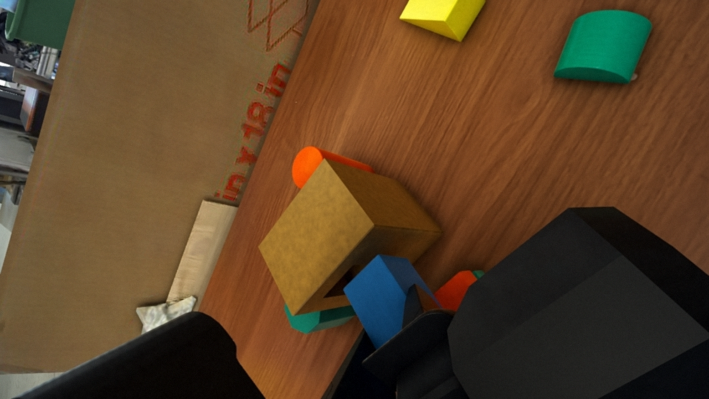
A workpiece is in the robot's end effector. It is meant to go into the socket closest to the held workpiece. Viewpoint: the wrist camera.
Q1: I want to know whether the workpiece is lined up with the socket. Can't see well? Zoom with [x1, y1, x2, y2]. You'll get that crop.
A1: [290, 170, 470, 350]
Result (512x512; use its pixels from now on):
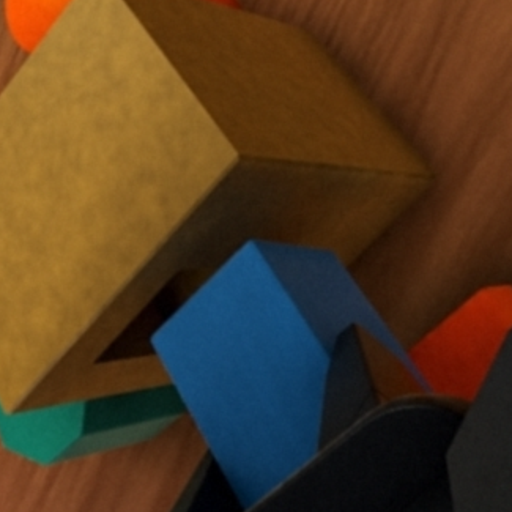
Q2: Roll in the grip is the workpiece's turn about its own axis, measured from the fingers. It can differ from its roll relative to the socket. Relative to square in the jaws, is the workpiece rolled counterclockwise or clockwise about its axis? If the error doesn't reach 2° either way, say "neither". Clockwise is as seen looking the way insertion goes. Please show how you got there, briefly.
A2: Across its leading end, its midline runs from x=195, y=337 to x=293, y=243
Square in the fingers, that would run from x=196, y=337 to x=292, y=243
So it's rolled about 1° clockwise
Answer: neither
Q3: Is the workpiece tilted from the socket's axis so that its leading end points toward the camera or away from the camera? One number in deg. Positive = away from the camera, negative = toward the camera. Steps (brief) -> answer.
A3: If it were straight, the workpiece would be seen about 71° from end-on
It's seen about 68° from end-on
Its back end leans 71 - 68 = 3° toward the camera, so its leading end points away from the camera
Answer: 3
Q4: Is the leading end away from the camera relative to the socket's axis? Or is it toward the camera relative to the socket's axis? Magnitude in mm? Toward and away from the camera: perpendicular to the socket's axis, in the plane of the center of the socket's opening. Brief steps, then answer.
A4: Leading end at x=243, y=291, socket at x=181, y=313
Gap along the axis ≈ 8.6 mm
Pushed straight in, it lands at x=218, y=256
Its miss has a component of 26.3 px toward the camera
Scale that way ≈ 1.81 px/mm
Offset = 26.3 / 1.81 = 14.5 mm
Answer: toward, 14.5 mm
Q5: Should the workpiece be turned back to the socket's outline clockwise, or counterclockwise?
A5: counterclockwise
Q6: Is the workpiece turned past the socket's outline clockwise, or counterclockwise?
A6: clockwise
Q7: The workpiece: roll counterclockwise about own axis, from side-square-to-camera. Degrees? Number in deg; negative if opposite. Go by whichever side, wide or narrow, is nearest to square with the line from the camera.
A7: 27
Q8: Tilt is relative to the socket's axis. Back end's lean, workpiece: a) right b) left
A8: b
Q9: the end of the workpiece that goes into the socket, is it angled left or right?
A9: right
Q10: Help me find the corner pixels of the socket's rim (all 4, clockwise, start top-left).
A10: x=178, y=270, x=266, y=265, x=184, y=350, x=91, y=364
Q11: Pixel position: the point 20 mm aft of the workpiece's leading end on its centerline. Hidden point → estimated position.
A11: x=300, y=382
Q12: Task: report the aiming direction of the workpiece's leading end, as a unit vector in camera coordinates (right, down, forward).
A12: [-0.47, -0.68, 0.55]
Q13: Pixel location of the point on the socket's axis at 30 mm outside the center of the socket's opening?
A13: x=263, y=442
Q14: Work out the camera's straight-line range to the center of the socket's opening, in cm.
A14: 20.6 cm
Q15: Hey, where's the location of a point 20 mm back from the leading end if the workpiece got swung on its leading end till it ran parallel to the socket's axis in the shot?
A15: x=304, y=381
